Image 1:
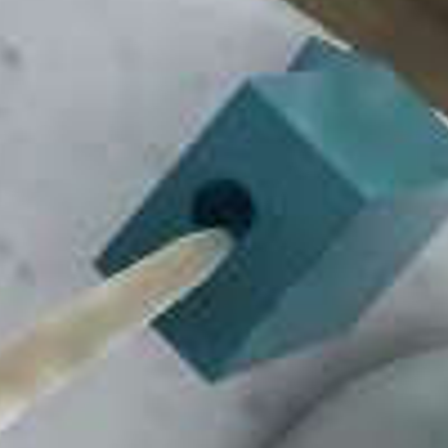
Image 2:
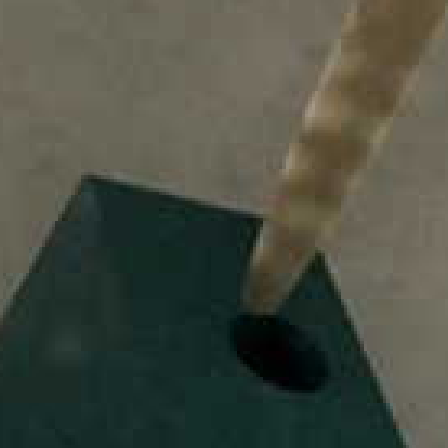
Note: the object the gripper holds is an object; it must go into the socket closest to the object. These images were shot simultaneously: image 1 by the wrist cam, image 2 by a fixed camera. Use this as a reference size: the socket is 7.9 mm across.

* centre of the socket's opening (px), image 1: [222, 211]
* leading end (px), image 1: [222, 238]
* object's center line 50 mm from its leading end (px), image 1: [105, 316]
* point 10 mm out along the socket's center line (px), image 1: [187, 219]
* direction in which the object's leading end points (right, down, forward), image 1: [0.27, -0.14, 0.95]
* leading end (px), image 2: [256, 306]
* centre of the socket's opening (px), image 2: [279, 351]
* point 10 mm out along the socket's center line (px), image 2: [349, 240]
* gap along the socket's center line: 2.1 mm
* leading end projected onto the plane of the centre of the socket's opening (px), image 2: [242, 329]
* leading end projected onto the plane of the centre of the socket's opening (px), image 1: [229, 237]
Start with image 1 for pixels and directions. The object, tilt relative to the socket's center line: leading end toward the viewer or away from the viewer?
away
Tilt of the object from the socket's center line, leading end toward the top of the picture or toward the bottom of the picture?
up
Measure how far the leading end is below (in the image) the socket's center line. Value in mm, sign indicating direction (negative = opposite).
3.0
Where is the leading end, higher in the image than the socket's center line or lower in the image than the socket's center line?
lower
